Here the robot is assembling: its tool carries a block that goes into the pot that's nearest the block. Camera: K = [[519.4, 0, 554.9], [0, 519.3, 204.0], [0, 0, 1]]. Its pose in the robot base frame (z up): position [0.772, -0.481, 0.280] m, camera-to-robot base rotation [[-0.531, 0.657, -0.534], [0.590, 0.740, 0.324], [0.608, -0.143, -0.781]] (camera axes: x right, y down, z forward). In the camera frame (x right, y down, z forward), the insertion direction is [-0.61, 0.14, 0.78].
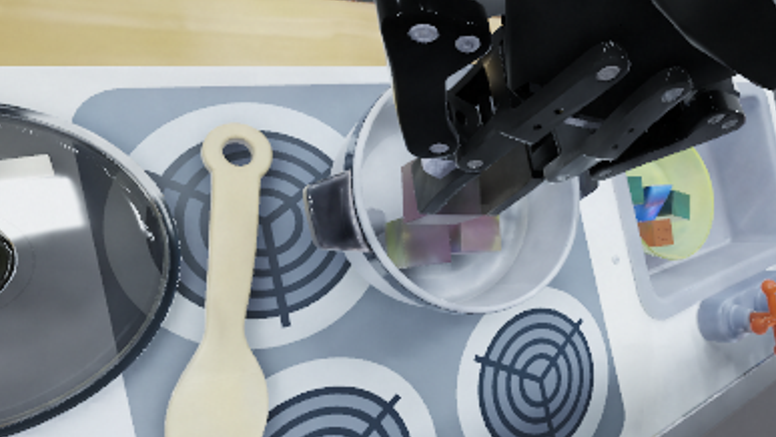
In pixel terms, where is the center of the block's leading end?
x=429, y=196
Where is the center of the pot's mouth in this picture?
x=484, y=184
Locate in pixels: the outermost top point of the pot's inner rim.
x=441, y=69
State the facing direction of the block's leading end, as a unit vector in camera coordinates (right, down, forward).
[-0.62, 0.17, 0.77]
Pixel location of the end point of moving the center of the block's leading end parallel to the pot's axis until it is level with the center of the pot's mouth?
x=424, y=198
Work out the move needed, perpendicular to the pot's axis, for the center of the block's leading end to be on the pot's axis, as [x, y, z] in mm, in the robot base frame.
[-28.3, 16.0, 0.0]
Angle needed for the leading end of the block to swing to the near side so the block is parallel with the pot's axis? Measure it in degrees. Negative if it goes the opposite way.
-2
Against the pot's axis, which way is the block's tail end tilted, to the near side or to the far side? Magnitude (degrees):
2° to the far side
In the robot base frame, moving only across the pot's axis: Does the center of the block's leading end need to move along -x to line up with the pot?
Yes
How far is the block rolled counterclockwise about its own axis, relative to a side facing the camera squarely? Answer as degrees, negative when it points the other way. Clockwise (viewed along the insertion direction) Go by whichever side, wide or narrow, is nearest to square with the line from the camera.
-23
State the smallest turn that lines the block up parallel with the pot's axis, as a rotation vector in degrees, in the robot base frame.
[-1, 2, 0]
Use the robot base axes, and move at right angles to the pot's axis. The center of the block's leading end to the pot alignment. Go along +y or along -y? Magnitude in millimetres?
16 mm +y
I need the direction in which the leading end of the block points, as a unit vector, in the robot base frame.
[0.03, 0.01, -1.00]
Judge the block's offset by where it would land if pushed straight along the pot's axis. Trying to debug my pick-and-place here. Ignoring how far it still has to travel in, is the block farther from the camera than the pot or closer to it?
Closer
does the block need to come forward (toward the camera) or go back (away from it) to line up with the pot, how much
back, 32 mm
